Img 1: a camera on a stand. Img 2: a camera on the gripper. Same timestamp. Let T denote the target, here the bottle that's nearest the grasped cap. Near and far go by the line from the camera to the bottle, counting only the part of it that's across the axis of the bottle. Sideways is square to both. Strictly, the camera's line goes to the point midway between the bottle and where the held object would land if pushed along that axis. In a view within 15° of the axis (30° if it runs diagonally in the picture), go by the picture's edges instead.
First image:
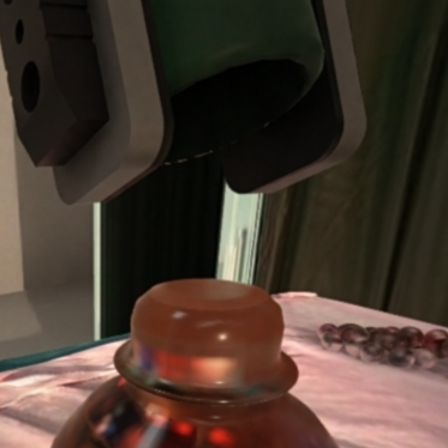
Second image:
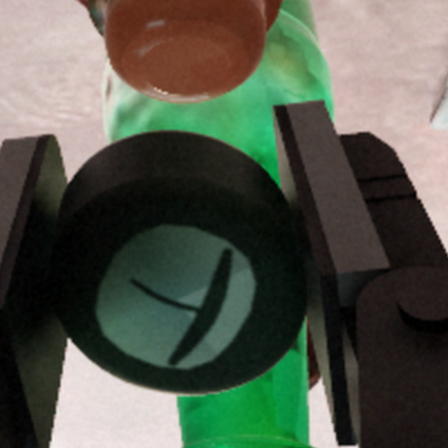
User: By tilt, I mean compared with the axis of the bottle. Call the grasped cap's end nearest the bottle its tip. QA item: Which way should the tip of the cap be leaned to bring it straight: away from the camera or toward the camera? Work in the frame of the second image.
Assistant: The tip should be leaned 27.7° toward the camera.
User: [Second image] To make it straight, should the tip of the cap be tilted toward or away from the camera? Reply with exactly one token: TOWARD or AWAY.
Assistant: TOWARD
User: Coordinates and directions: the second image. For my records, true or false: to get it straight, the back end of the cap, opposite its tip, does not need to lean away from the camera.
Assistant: False
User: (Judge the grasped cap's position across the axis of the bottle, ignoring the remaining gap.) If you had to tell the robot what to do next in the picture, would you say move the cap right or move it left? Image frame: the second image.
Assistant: I'd say move it right.
